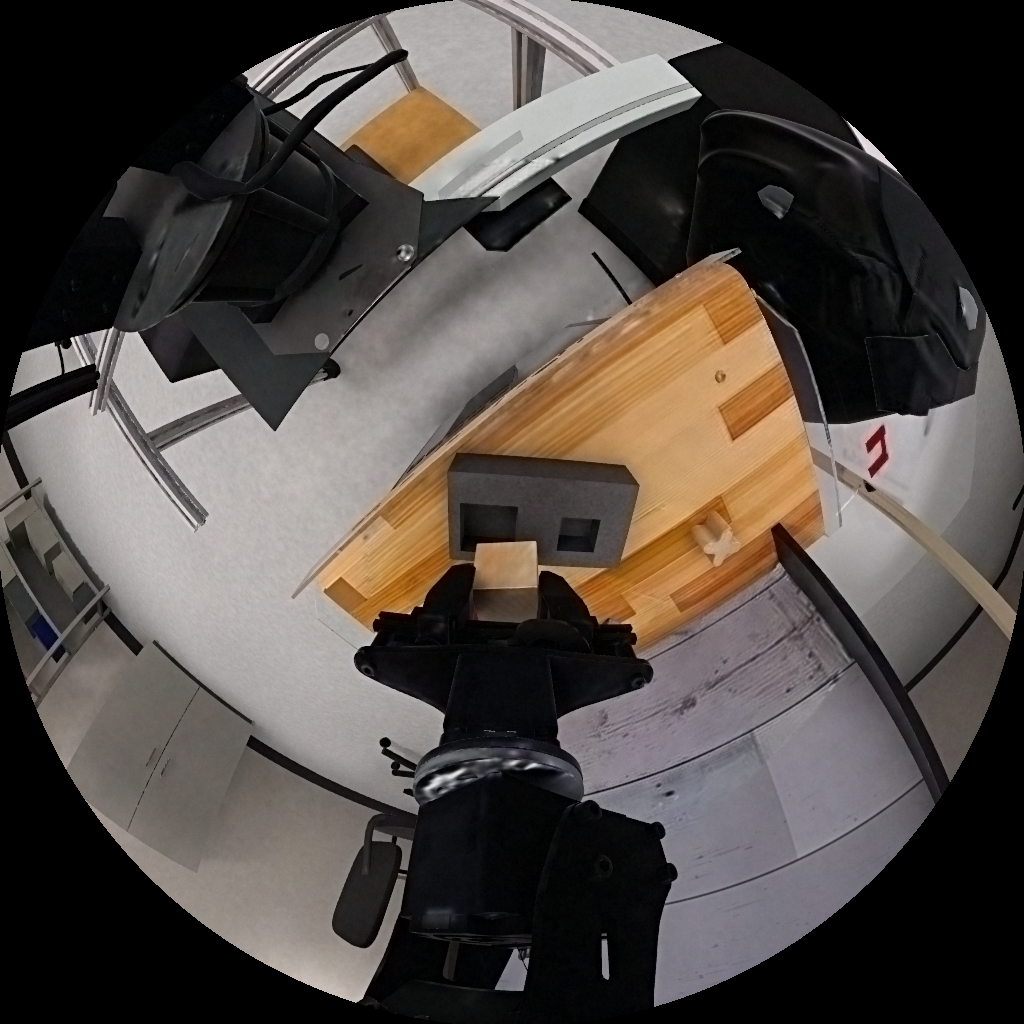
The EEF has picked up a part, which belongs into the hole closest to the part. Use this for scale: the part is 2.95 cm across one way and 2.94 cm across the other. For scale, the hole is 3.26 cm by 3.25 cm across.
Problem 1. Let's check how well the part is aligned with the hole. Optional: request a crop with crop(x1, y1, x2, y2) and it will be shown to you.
crop(380, 470, 570, 660)
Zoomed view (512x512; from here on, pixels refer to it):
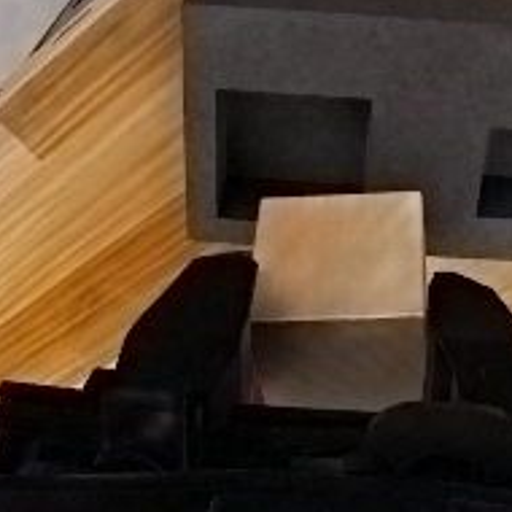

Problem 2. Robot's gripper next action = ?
Swing the part's rear end 10 degrees toward the viewer, pivoting on its leading end. Turn it 9 degrees clockwise, as seen from its rear end. Move the part 13.0 mm to the left and 2.3 mm toward the viewer. Then slide it straight in.

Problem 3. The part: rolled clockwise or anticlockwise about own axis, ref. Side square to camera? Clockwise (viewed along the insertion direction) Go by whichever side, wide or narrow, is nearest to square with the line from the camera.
anticlockwise

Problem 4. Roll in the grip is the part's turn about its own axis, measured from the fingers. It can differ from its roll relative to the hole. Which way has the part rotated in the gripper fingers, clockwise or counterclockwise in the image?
Counterclockwise

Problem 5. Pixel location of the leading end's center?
(348, 248)

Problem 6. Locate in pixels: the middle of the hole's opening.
(291, 161)

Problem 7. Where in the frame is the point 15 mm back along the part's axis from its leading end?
(345, 308)

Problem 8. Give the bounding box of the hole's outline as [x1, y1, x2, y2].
[215, 88, 372, 228]

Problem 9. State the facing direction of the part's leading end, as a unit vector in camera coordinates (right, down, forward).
[0.03, -0.62, 0.79]

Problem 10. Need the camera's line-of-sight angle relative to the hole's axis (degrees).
32 degrees

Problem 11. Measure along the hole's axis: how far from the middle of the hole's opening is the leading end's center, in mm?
26.3 mm

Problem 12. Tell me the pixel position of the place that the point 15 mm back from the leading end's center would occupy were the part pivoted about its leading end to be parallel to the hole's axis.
(346, 298)

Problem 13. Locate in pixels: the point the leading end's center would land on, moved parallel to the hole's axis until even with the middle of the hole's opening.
(350, 175)

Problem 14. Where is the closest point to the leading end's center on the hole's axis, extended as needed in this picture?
(281, 233)

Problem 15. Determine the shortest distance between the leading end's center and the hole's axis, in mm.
13.2 mm
